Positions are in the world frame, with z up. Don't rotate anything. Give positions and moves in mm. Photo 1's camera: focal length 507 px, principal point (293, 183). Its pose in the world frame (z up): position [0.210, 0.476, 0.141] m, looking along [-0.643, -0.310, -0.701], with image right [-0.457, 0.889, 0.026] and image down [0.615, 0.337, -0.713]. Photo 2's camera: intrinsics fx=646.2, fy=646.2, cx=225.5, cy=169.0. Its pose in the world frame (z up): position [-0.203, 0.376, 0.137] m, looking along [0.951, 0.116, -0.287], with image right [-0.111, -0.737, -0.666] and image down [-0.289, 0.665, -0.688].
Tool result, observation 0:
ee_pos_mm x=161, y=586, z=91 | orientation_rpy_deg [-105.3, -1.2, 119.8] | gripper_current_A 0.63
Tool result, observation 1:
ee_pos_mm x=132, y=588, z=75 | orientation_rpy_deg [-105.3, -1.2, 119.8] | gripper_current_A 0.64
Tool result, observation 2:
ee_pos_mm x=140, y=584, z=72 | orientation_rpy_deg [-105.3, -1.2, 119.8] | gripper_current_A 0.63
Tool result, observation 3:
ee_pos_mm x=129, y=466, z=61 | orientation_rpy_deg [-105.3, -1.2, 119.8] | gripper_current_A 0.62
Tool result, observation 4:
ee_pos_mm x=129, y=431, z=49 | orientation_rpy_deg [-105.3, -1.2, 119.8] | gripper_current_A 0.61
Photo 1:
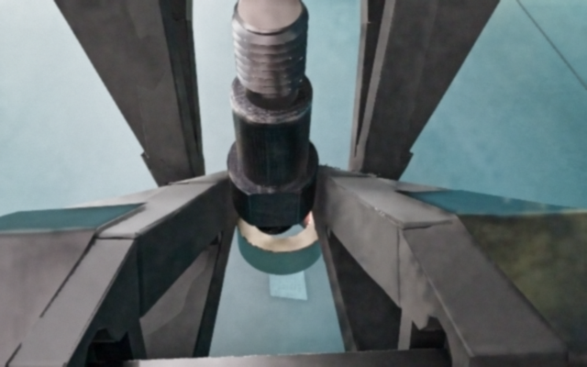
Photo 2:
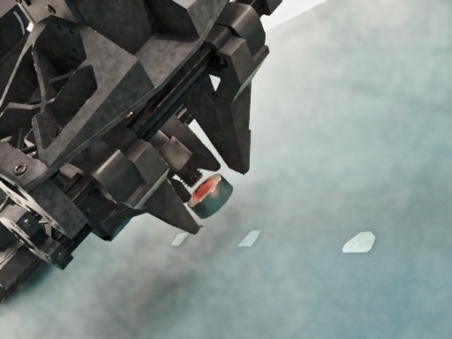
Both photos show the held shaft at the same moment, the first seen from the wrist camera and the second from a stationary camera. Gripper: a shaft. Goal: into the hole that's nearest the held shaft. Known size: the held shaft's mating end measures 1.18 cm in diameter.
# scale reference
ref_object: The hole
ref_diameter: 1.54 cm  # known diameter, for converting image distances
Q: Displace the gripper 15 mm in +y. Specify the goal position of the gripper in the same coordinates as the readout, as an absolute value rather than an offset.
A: x=129, y=446, z=49
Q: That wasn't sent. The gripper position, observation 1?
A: x=132, y=588, z=75
